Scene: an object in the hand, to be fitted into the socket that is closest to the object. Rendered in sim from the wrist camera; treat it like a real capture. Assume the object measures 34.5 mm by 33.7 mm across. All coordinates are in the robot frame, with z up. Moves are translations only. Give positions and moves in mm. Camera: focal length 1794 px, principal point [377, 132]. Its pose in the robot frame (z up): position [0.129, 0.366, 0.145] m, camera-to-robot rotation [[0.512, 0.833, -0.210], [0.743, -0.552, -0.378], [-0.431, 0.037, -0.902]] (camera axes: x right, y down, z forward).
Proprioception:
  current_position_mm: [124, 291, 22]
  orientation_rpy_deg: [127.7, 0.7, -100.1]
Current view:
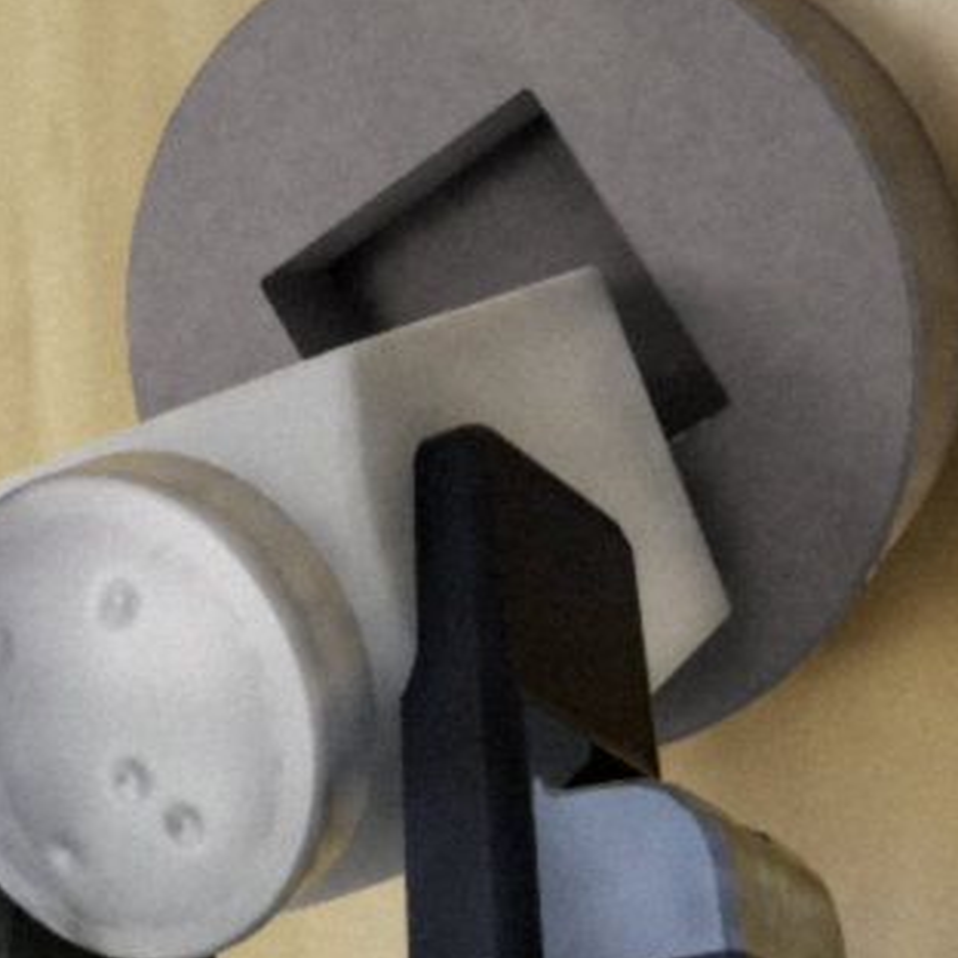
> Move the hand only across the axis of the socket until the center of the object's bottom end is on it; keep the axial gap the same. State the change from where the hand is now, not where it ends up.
[-13, 6, 0]
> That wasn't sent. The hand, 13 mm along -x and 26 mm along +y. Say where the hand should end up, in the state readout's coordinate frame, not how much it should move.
[111, 317, 22]
